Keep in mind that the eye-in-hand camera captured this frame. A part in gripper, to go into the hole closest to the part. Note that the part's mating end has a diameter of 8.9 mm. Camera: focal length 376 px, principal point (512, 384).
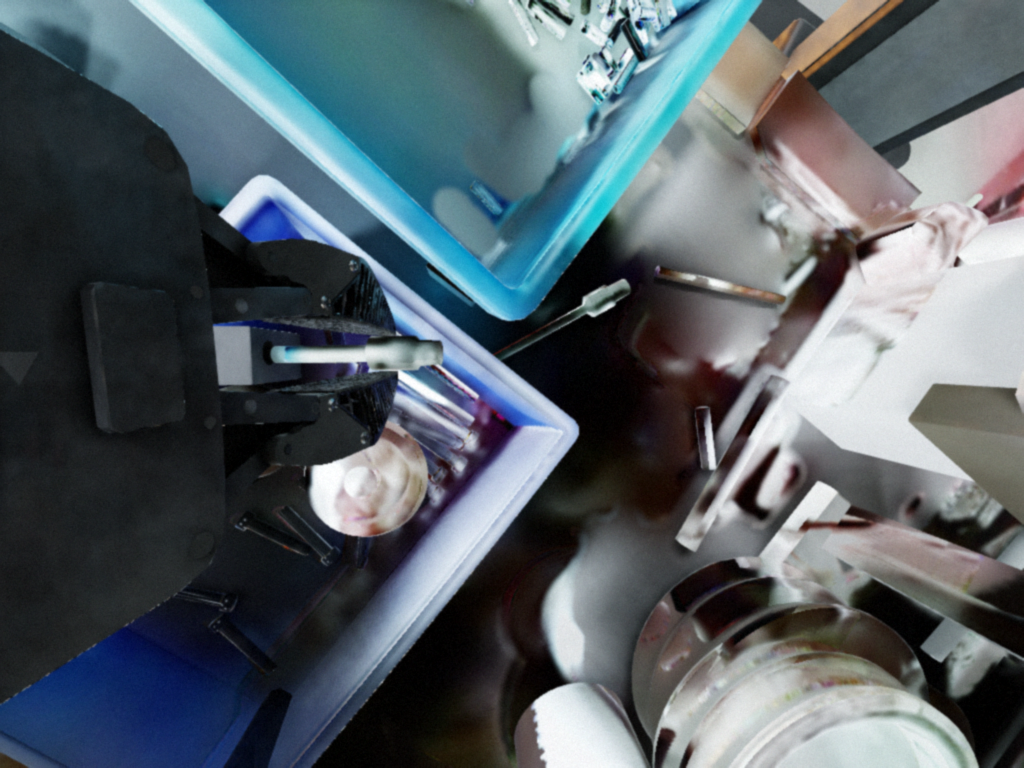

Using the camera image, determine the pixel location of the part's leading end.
(276, 354)
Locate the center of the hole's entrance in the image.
(268, 352)
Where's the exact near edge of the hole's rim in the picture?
(262, 352)
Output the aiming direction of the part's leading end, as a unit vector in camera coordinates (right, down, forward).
[-1.00, 0.01, 0.06]
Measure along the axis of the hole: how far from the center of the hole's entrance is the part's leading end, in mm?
4.8 mm
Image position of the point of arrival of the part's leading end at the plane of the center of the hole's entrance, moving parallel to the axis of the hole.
(266, 354)
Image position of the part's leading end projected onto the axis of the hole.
(278, 352)
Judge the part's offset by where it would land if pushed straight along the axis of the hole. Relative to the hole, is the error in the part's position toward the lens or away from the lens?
Toward the lens
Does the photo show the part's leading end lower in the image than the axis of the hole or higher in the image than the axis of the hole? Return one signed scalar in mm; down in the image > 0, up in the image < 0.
0.9
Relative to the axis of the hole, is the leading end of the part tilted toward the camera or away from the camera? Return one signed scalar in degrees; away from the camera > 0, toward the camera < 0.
11
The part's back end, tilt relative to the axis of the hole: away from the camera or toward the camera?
Toward
